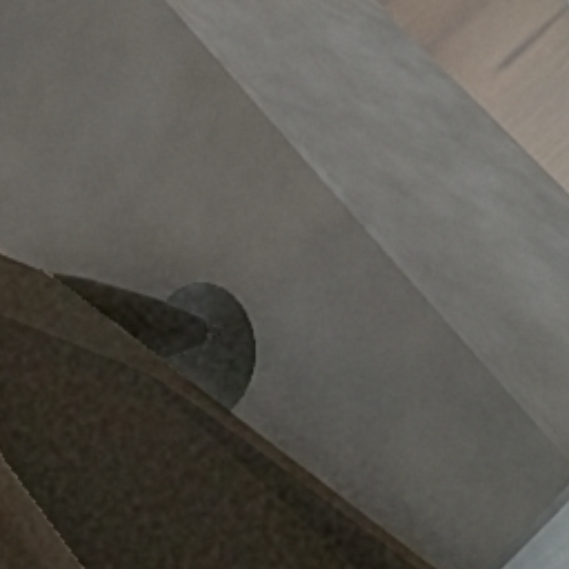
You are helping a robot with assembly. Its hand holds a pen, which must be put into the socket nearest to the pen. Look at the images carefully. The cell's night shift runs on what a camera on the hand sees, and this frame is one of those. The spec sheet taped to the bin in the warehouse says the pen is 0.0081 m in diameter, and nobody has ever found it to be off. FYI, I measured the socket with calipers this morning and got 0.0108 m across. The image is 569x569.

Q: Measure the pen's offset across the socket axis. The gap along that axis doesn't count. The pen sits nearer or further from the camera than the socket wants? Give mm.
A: Nearer, 2.4 mm.
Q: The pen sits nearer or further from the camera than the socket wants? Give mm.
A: Nearer, 2.4 mm.
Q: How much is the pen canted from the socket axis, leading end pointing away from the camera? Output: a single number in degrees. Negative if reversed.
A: -1
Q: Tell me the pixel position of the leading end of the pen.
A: [218, 331]
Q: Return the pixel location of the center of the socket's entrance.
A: [200, 350]
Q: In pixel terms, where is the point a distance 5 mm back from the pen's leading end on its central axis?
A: [176, 330]
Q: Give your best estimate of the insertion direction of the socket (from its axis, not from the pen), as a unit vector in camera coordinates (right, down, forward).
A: [0.68, 0.10, 0.73]
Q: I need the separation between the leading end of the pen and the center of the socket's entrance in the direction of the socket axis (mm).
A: 0.8 mm
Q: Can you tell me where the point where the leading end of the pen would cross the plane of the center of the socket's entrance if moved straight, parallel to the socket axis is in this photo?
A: [224, 331]
